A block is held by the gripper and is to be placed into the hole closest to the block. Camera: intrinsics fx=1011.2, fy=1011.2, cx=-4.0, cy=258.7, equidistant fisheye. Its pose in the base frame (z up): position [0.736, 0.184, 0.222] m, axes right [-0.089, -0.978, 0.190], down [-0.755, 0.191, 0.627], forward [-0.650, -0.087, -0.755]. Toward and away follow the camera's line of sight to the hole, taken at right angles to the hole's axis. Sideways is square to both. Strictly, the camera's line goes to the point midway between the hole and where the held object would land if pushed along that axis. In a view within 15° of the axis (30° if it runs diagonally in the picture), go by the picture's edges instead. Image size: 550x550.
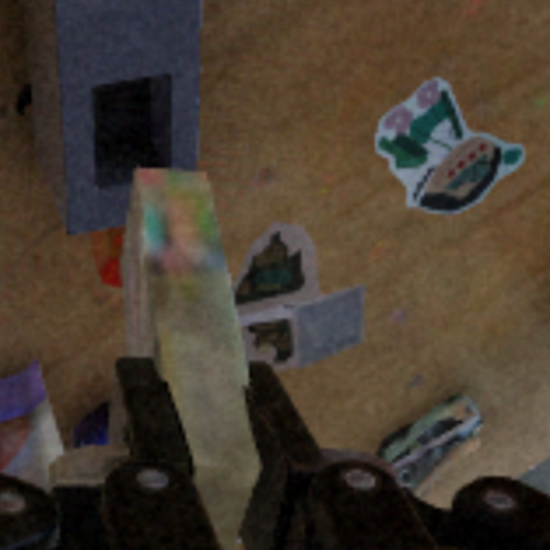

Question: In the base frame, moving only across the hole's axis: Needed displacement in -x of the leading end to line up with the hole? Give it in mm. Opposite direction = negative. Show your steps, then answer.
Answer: Move right ≈ 3.3 mm, along [0.39, -0.92, 0.00]
Move away from the camera ≈ 0.6 mm, along [-0.92, -0.39, 0.00]
x: 3.3 × 0.39 + 0.6 × -0.92 = 0.7 mm
Answer: -0.7

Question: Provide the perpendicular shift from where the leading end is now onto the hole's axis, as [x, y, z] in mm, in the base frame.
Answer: [0.8, -3.2, 0.0]

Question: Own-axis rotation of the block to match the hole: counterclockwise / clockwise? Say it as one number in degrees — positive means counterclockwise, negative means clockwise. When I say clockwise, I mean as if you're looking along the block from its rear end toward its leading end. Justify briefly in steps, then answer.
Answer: Across its leading end, its midline runs from [126, 215] to [197, 219]
Matched to the hole, that would run from [126, 219] to [197, 215]
So it's rolled about 8° clockwise
Answer: 8

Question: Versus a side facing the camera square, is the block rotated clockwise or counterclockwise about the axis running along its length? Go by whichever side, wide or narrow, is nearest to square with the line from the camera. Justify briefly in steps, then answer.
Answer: Across its leading end, its midline runs from [126, 215] to [197, 219]
Square to the camera, that would run from [126, 223] to [197, 211]
So it's rolled about 15° clockwise
Answer: Clockwise

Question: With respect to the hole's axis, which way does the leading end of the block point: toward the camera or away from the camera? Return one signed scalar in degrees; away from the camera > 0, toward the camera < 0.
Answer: 6

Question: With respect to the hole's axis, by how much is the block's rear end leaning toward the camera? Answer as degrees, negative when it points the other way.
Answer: 6

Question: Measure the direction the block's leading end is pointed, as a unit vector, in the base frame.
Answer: [-0.02, -0.22, -0.98]

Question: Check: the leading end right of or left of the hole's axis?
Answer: Left

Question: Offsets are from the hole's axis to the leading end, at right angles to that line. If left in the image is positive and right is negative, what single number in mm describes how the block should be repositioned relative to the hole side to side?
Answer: -3.3 mm
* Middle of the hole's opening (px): [133, 132]
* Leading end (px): [162, 217]
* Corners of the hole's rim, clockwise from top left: [91, 86], [172, 72], [170, 175], [96, 189]
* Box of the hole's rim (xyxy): [91, 72, 172, 189]
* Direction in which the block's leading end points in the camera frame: [0.03, -0.64, 0.77]
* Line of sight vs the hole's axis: 37°
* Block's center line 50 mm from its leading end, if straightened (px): [250, 390]
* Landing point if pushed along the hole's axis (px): [120, 137]
